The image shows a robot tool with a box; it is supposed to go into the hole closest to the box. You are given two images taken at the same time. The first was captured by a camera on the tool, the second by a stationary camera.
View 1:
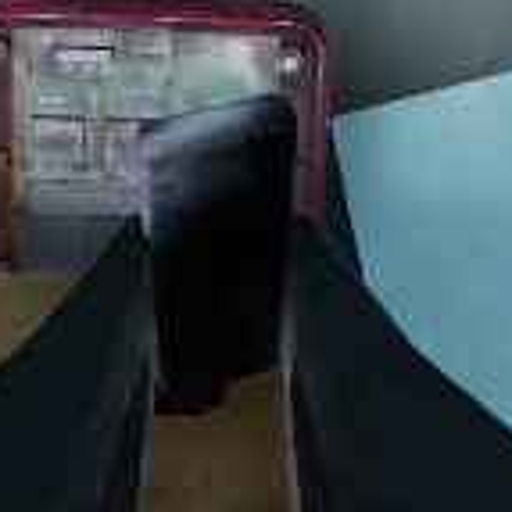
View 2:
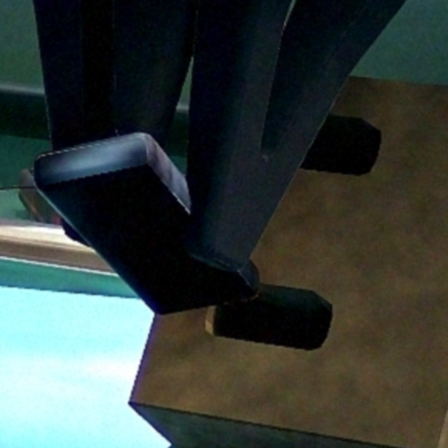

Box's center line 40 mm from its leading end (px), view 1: (217, 159)
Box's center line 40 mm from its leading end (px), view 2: (106, 177)
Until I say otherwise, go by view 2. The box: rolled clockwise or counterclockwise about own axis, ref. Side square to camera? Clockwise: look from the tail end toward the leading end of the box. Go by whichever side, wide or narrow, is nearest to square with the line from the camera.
Clockwise
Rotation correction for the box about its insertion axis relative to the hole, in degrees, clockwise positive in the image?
+19
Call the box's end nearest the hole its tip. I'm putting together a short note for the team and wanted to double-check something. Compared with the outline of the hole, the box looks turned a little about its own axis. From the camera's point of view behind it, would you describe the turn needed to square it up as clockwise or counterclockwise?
Clockwise
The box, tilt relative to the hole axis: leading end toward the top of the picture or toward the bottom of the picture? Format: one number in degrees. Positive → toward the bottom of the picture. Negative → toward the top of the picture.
-1
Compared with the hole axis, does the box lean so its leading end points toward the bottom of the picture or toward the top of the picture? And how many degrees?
Up, 1°
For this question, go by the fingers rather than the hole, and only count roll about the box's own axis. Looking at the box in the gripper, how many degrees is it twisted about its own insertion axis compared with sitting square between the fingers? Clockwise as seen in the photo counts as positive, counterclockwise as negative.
-19°
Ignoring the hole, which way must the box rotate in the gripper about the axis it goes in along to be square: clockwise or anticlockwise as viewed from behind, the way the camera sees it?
clockwise
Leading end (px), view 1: (218, 370)
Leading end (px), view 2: (208, 293)
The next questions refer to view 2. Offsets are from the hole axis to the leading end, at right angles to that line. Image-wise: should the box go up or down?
Down
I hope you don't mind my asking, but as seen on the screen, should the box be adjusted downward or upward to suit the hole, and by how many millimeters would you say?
Downward, 2.8 mm
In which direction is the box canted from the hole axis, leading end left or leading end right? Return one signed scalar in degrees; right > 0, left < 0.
-1
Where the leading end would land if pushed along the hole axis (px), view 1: (218, 387)
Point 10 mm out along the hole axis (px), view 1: (154, 340)
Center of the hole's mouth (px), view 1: (156, 382)
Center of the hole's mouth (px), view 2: (269, 314)
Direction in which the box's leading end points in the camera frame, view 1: [0.01, 0.75, 0.66]
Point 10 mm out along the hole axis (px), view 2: (246, 287)
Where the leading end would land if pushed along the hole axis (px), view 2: (218, 304)
